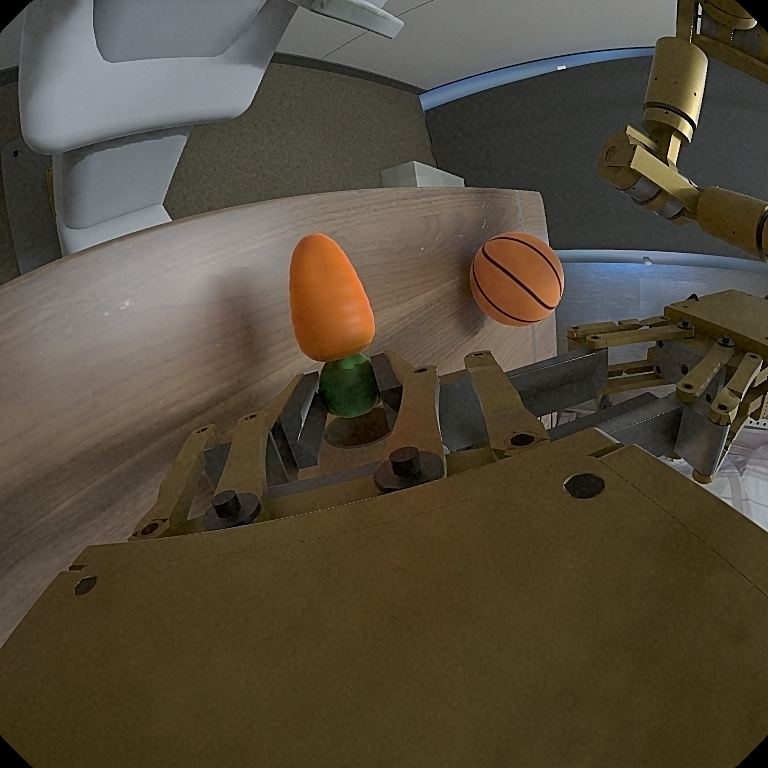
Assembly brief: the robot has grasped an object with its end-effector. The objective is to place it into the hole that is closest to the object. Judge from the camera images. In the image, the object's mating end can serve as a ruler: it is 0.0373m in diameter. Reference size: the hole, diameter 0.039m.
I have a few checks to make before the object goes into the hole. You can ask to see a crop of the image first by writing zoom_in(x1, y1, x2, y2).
zoom_in(220, 140, 600, 520)
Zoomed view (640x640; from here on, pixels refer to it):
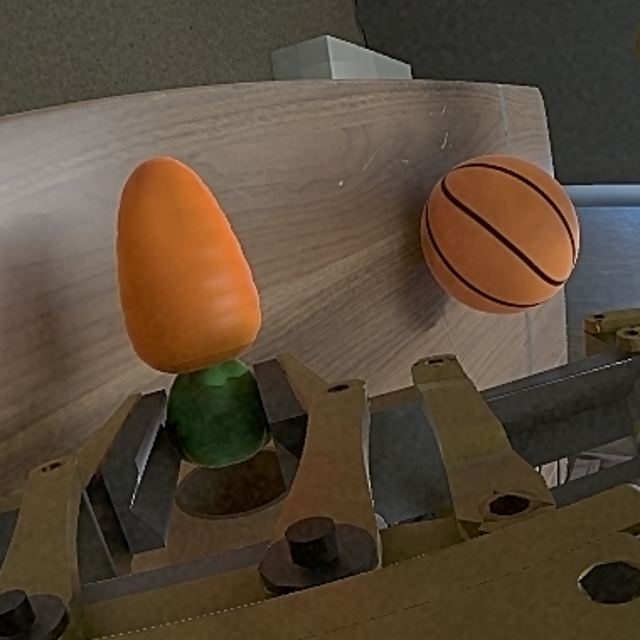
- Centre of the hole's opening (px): (239, 480)
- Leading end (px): (232, 461)
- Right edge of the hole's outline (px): (296, 463)
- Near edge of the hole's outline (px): (248, 511)
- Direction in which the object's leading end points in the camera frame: [0.24, 0.95, 0.18]
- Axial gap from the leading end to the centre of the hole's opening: 11.1 mm
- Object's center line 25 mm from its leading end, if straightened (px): (211, 387)
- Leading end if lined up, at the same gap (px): (230, 450)
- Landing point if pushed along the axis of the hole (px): (241, 491)

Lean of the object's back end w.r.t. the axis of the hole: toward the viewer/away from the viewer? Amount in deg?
13 deg away

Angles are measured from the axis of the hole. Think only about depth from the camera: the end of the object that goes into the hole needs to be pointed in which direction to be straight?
Away from the camera

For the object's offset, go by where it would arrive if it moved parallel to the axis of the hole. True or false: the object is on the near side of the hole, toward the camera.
True

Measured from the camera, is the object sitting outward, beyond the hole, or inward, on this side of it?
Inward
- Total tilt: 13 deg
